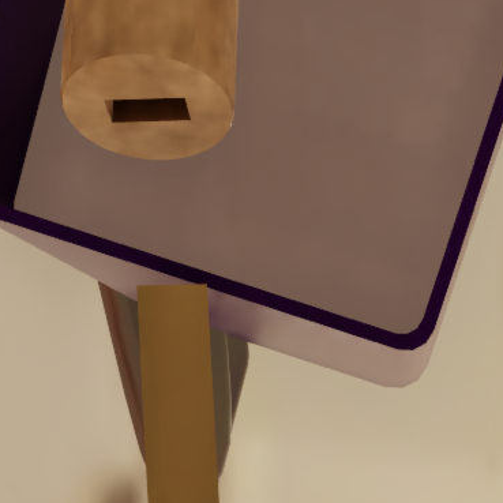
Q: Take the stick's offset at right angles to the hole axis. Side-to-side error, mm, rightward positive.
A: 4.2 mm
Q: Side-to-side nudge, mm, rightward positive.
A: -4.2 mm
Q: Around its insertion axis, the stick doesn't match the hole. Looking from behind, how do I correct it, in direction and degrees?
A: Counter-clockwise by 10°
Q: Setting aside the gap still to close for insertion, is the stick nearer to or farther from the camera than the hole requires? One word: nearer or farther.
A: nearer
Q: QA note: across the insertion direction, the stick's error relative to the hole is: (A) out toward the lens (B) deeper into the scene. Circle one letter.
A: A
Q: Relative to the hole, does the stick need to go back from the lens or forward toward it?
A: Back from the lens, 2.4 mm.
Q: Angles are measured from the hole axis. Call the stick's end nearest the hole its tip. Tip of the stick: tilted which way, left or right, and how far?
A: 5° to the left
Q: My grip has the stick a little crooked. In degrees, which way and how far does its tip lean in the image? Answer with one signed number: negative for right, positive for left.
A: 5°
